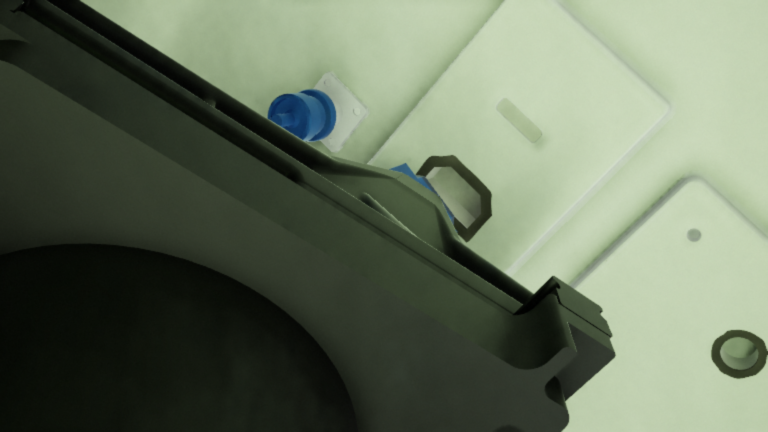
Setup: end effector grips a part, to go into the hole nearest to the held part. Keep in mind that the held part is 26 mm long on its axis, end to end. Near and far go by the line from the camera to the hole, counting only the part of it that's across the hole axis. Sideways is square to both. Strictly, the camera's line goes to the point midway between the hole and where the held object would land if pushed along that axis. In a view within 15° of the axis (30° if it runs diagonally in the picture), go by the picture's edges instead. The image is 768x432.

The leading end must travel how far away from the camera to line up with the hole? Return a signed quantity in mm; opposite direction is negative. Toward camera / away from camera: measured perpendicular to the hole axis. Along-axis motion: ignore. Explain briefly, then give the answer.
Leading end at [428, 205], hole at [454, 193]
Gap along the axis ≈ 15.9 mm
Pushed straight in, it lands at [447, 195]
Its miss has a component of 6.3 px away from the camera
Scale that way ≈ 3.4 px/mm
Offset = 6.3 / 3.4 = 1.9 mm
Answer: -1.9

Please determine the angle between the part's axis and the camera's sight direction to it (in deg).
23

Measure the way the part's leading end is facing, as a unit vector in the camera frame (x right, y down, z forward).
[0.39, -0.18, 0.90]
